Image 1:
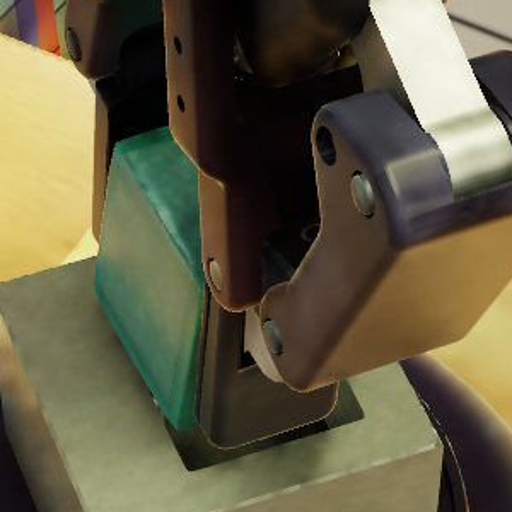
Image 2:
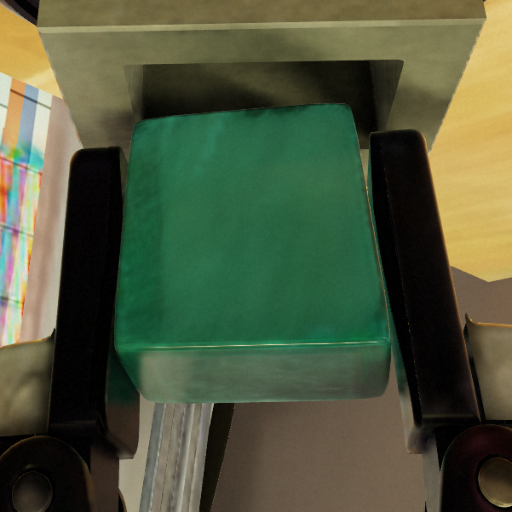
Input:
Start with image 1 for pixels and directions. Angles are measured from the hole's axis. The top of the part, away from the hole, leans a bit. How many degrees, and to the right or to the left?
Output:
6° to the right
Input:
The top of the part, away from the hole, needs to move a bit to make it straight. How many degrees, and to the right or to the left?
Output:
6° to the left
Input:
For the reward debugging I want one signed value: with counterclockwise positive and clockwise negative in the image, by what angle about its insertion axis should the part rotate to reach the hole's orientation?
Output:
-6°
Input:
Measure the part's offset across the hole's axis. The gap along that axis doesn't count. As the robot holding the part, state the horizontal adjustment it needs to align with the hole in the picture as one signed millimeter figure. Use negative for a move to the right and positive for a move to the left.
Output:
-5.4 mm
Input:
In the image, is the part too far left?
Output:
Yes
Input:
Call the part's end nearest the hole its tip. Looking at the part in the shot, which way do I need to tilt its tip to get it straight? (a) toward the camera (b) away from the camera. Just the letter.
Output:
b
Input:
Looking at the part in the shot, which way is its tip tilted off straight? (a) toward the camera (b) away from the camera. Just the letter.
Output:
a
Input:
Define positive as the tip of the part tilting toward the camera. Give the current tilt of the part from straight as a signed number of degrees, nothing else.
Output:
2
